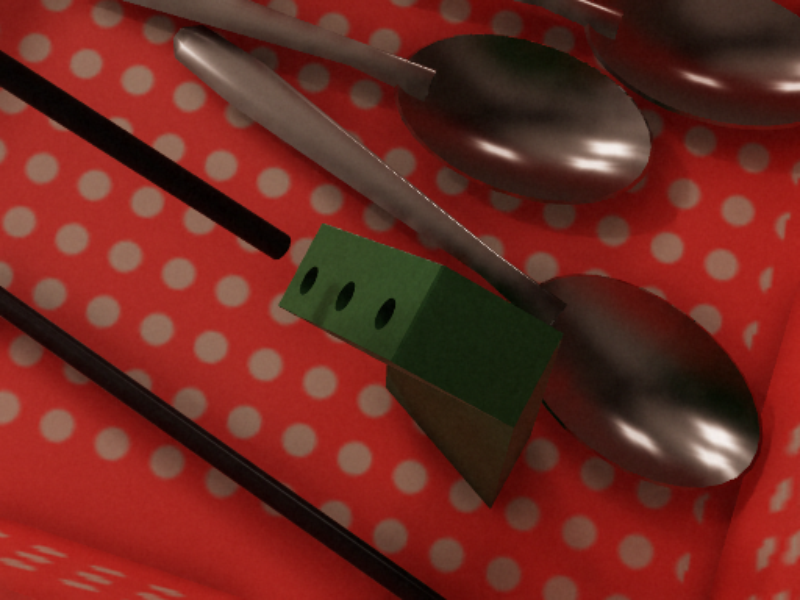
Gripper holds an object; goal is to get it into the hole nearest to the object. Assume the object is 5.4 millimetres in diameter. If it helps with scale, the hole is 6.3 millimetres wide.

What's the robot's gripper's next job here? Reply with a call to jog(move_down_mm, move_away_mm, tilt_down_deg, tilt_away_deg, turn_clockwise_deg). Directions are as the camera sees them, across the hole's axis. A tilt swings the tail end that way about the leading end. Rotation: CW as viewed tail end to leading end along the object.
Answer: jog(2.3, -5.4, 3, 8, 0)

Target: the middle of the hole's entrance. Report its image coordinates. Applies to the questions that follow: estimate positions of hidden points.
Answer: (345, 296)

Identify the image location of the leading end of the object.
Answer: (282, 247)

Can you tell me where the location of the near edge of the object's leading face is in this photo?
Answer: (288, 251)

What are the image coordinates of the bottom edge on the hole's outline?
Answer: (336, 311)

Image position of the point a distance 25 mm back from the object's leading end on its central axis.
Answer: (179, 182)

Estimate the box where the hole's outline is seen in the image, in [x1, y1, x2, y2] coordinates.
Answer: [335, 281, 354, 311]

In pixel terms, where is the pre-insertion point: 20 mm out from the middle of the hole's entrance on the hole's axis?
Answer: (257, 248)

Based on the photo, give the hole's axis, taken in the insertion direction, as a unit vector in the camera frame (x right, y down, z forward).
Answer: [0.80, 0.45, 0.41]

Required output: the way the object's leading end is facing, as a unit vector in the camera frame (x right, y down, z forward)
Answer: [0.72, 0.46, 0.52]

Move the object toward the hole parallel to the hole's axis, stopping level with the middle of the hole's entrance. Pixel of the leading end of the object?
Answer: (341, 280)
